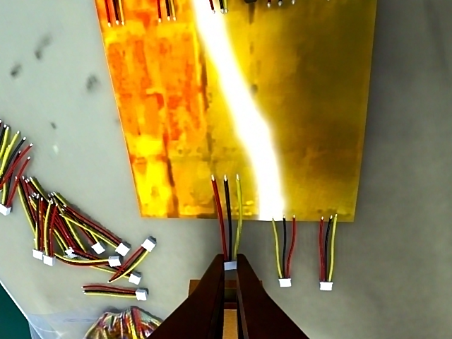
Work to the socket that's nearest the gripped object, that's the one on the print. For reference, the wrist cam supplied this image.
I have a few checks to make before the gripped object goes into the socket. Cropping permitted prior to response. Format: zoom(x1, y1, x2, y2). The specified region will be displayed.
zoom(190, 220, 290, 320)
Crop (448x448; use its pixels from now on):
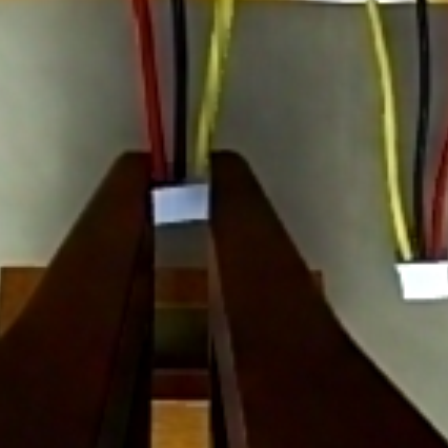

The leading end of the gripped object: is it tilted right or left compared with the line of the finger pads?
Left

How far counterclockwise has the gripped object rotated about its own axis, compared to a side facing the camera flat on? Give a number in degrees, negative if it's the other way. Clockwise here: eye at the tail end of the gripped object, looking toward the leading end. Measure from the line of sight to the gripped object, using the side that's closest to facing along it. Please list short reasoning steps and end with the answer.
Across its leading end, its midline runs from (147,214) to (210,207)
Square to the camera, that would run from (146,209) to (210,212)
So it's rolled about 10° counterclockwise
=> 10

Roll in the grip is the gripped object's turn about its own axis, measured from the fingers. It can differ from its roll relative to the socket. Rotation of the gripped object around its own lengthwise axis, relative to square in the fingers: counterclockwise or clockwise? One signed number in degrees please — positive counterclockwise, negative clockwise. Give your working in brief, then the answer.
Across its leading end, its midline runs from (147,214) to (210,207)
Square in the fingers, that would run from (146,210) to (210,211)
So it's rolled about 9° counterclockwise
=> 9

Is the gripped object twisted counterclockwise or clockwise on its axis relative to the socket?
Counterclockwise

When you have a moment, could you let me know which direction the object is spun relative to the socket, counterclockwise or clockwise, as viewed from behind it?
Counterclockwise

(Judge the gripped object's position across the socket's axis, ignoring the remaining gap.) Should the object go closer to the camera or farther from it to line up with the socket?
Closer

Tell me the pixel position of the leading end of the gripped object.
(178,210)

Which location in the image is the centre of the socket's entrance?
(171,338)

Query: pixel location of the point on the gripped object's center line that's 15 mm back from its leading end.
(181,117)

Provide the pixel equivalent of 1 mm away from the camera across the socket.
9.8

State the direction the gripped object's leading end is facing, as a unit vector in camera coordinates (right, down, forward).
[-0.01, 0.78, 0.62]

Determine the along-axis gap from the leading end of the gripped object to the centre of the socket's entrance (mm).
14.9

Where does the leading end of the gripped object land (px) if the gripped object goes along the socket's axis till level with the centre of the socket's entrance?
(173,292)
